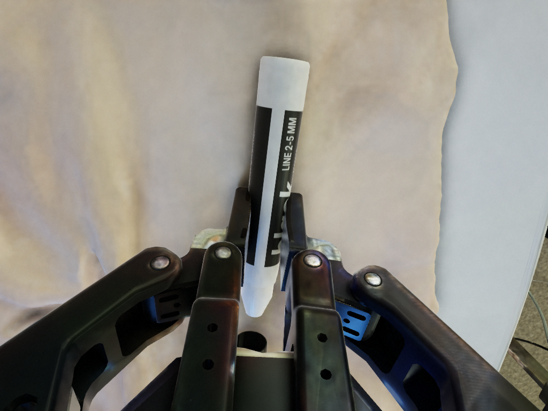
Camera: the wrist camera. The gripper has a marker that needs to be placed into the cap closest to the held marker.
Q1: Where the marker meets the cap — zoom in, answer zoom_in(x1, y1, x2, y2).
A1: zoom_in(160, 210, 310, 360)
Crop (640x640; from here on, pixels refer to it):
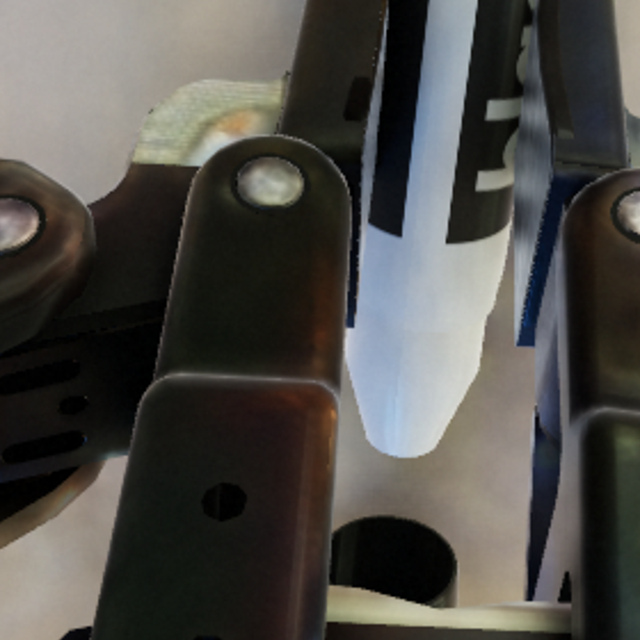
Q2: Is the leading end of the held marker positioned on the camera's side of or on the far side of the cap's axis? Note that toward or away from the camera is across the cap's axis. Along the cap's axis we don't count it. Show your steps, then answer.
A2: Leading end at [402, 433], cap at [389, 561]
Gap along the axis ≈ 15.9 mm
Pushed straight in, it lands at [388, 552]
Its miss has a component of 9.4 px away from the camera
Scale that way ≈ 6.19 px/mm
Offset = 9.4 / 6.19 = 1.5 mm
So: Far side
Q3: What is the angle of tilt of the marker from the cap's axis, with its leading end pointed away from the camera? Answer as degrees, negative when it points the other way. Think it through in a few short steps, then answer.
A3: If it were straight, the marker would be seen about 54° from end-on
It's seen about 53° from end-on
Its rear end leans 54 - 53 = 1° towards the camera, so its leading end points away from the camera
So: 1
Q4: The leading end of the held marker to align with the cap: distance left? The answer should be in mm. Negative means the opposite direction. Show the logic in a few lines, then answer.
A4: Leading end at [402, 433], cap at [389, 561]
Gap along the axis ≈ 15.9 mm
Pushed straight in, it lands at [388, 552]
Its miss has a component of 1.4 px left
Scale that way ≈ 8.93 px/mm
Offset = 1.4 / 8.93 = 0.2 mm
So: -0.2
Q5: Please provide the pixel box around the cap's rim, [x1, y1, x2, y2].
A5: [323, 517, 454, 609]
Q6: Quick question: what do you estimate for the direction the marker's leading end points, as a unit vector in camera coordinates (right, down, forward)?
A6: [-0.12, 0.94, 0.33]
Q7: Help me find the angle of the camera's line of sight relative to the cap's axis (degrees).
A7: 50 deg
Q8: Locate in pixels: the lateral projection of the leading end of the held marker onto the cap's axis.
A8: [402, 442]
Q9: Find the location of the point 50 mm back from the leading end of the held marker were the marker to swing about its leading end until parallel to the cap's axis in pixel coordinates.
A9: [452, 6]
